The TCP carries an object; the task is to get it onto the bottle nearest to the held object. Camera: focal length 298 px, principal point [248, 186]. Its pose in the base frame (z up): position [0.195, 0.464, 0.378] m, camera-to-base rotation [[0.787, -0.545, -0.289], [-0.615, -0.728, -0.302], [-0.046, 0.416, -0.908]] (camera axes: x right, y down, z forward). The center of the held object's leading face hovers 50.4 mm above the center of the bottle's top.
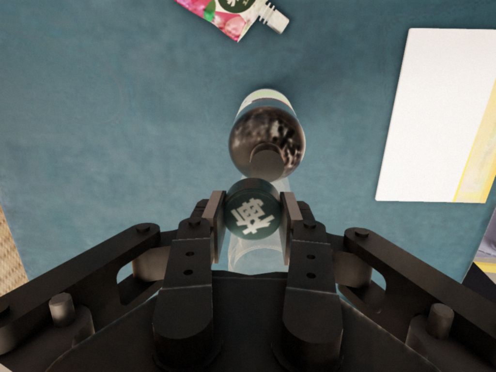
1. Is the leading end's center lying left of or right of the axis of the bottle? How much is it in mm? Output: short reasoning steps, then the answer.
Leading end at [252, 202], bottle at [267, 166]
Gap along the axis ≈ 50.4 mm
Pushed straight on, it lands at [255, 168]
Its miss has a component of 11.8 px left
Scale that way ≈ 1.45 px/mm
Offset = 11.8 / 1.45 = 8.1 mm
Answer: left, 8.1 mm

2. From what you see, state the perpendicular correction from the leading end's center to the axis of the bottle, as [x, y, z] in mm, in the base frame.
[7.5, -3.7, 0.0]

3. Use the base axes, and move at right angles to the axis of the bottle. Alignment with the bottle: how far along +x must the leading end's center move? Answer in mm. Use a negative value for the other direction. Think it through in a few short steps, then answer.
Move right ≈ 8.2 mm, along [0.79, -0.61, 0.00]
Move farther from the camera ≈ -1.7 mm, along [-0.61, -0.79, 0.00]
x: 8.2 × 0.79 + -1.7 × -0.61 = 7.5 mm
Answer: 7.5

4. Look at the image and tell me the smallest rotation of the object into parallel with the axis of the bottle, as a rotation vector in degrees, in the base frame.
[-1, 0, 0]

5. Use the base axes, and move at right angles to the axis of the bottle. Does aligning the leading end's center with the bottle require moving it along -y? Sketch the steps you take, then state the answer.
Move right ≈ 8.2 mm, along [0.79, -0.61, 0.00]
Move farther from the camera ≈ -1.7 mm, along [-0.61, -0.79, 0.00]
y: 8.2 × -0.61 + -1.7 × -0.79 = -3.7 mm
Answer: yes

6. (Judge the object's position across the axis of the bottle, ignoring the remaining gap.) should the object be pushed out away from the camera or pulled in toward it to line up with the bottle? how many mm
pulled in toward the camera, 1.7 mm

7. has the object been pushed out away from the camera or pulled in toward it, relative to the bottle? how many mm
pushed out away from the camera, 1.7 mm

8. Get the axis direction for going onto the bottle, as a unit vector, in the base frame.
[0.00, 0.00, -1.00]
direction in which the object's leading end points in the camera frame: [0.03, -0.42, 0.91]
